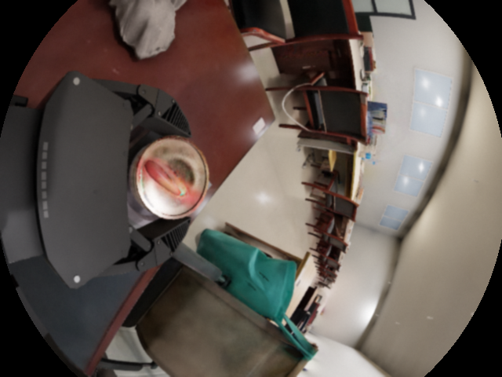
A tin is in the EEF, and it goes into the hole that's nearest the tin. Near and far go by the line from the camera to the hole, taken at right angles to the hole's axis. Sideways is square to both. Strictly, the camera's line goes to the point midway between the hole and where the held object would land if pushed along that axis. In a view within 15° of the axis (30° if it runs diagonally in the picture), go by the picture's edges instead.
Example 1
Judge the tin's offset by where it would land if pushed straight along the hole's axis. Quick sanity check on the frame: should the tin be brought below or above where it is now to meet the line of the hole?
Below

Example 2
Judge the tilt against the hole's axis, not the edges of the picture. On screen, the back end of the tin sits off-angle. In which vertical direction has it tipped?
Up

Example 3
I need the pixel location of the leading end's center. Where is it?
(162, 177)

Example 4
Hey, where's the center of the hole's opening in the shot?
(158, 188)

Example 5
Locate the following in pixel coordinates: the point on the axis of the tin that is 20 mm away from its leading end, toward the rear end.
(170, 177)

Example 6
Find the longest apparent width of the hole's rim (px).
69

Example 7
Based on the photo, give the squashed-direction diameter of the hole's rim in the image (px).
60

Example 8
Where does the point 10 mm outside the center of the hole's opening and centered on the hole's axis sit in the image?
(161, 191)

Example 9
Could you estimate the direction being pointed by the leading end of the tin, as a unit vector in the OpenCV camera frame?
[-0.79, -0.05, 0.62]

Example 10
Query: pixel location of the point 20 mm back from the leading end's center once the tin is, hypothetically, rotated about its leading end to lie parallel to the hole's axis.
(170, 181)

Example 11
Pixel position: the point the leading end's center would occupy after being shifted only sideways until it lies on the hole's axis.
(161, 190)

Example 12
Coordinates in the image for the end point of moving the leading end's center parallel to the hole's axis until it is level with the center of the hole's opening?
(160, 175)
